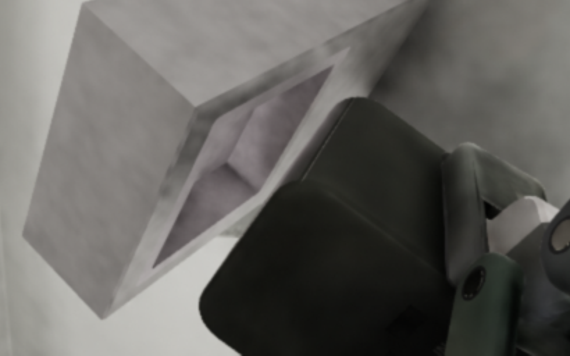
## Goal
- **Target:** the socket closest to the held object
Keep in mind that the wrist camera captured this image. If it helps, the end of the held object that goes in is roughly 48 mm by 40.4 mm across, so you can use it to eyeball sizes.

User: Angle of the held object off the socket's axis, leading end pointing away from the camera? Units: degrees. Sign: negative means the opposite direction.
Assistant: -12.3
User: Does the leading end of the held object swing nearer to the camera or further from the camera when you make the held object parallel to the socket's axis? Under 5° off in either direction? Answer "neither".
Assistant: further
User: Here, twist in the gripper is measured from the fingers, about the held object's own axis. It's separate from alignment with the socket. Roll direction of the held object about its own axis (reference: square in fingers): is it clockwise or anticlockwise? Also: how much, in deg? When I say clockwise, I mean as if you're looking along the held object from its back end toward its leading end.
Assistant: anticlockwise, 1.5°
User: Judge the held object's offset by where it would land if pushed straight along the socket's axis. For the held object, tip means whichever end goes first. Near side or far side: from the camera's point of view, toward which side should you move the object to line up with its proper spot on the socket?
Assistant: Far side
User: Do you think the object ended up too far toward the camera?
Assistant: Yes
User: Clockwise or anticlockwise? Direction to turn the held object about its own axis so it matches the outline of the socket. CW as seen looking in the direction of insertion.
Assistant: anticlockwise
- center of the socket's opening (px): (243, 166)
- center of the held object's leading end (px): (270, 192)
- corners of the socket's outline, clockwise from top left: (220, 127), (336, 62), (259, 192), (151, 270)
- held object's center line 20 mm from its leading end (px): (345, 246)
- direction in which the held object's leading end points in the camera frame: [-0.81, -0.59, -0.02]
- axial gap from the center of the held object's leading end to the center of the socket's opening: 11 mm
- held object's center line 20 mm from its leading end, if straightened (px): (339, 256)
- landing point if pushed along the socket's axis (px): (235, 159)
